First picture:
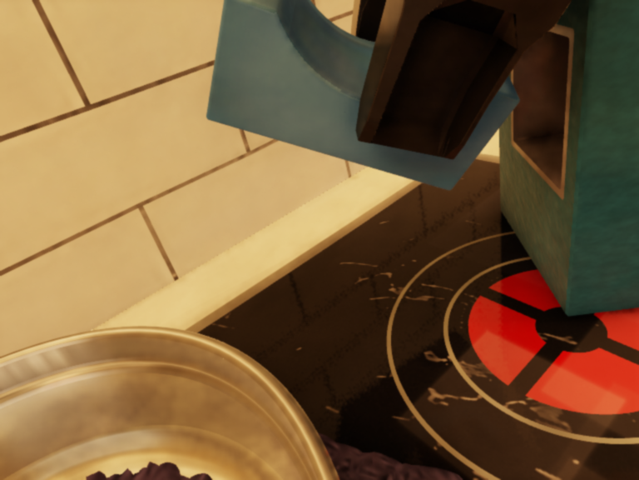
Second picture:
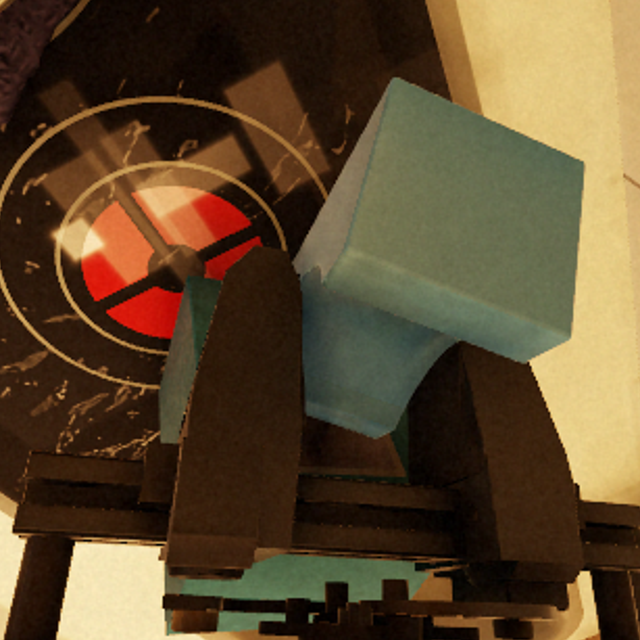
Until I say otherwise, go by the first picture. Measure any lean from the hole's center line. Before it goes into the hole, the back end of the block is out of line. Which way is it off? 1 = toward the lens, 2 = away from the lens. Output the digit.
1

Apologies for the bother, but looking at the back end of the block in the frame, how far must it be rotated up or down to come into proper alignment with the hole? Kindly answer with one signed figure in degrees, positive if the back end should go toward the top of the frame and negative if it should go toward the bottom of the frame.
-27°

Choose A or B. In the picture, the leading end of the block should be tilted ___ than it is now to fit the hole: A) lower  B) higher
B

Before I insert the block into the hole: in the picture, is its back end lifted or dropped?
Lifted

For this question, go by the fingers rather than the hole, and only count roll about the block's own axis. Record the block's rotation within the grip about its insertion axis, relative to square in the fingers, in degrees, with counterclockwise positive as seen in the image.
-12°

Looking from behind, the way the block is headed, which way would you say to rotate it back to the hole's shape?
Counterclockwise.

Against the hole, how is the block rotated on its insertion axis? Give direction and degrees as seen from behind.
Clockwise 18°

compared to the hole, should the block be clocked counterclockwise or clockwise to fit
counterclockwise
